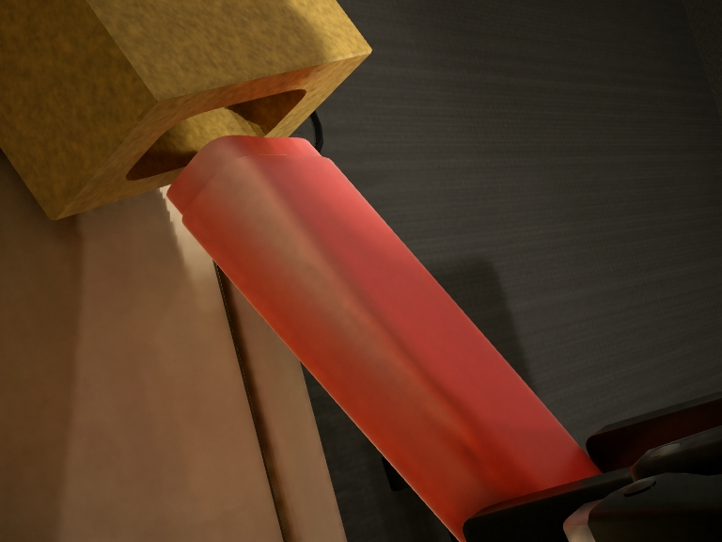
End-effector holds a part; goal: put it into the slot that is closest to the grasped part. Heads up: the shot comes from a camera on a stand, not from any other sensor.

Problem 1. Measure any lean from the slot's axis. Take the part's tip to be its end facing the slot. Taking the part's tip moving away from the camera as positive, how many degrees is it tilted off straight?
7°

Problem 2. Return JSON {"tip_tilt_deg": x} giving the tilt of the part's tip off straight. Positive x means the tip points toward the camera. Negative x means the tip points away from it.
{"tip_tilt_deg": -7}

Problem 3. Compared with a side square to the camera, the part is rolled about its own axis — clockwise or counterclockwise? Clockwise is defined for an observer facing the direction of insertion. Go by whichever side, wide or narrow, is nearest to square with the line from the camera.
Counterclockwise

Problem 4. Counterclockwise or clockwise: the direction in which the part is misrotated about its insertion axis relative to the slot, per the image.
clockwise

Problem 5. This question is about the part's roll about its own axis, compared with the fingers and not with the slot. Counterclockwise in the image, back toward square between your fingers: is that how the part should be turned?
Yes

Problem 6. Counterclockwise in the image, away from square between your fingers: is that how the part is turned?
No

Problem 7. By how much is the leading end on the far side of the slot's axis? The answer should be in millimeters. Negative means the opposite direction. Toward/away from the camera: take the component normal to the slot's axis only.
+2.1

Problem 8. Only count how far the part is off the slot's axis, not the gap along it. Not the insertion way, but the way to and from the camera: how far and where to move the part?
2.1 mm closer to the camera
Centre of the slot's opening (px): (220, 133)
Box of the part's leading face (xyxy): [166, 134, 306, 199]
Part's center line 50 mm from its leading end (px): (399, 350)
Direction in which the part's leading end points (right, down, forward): [-0.64, -0.73, 0.24]
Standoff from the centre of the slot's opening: 7.7 mm
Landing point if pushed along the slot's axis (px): (219, 137)
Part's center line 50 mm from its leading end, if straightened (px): (383, 367)
